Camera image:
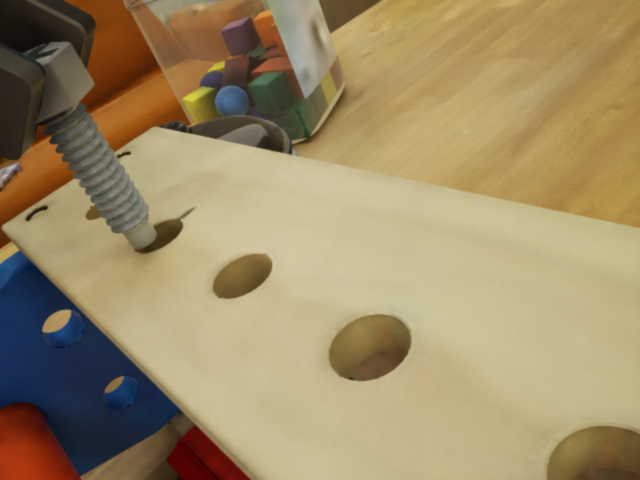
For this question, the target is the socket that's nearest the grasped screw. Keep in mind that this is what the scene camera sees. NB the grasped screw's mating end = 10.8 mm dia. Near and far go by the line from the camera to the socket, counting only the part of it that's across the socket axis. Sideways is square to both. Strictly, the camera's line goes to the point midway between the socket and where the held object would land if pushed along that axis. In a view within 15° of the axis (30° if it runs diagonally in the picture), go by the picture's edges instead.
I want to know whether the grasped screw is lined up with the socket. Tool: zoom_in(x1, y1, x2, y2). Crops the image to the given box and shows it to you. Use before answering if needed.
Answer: zoom_in(30, 100, 240, 310)
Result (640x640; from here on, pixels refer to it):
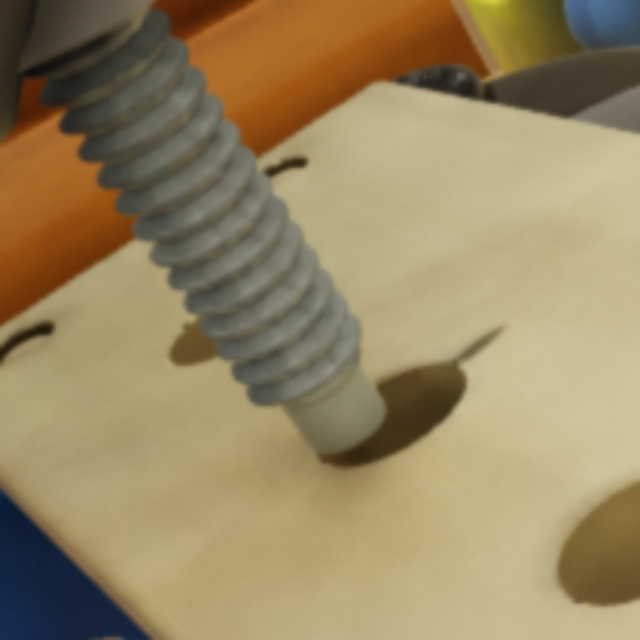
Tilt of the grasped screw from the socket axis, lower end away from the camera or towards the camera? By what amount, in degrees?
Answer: Away, 4°
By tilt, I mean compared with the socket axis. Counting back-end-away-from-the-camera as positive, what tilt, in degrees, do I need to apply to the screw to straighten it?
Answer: 4 degrees
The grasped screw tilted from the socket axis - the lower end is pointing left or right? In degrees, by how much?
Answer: Left, 1°
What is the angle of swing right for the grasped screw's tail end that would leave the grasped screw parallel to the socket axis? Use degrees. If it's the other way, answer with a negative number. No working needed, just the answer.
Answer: -1
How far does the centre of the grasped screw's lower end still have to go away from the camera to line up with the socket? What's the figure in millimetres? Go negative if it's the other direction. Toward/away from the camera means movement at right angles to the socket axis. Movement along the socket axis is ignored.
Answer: 3
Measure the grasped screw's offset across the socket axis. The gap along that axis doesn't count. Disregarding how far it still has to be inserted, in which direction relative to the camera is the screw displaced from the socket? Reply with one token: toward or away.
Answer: toward
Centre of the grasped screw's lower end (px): (349, 428)
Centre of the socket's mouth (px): (392, 411)
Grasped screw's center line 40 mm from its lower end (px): (81, 23)
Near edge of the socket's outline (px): (413, 441)
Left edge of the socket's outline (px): (321, 456)
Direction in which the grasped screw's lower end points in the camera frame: [0.29, 0.74, 0.61]
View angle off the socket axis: 65°
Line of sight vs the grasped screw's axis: 61°
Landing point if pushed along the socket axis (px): (361, 446)
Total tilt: 4°
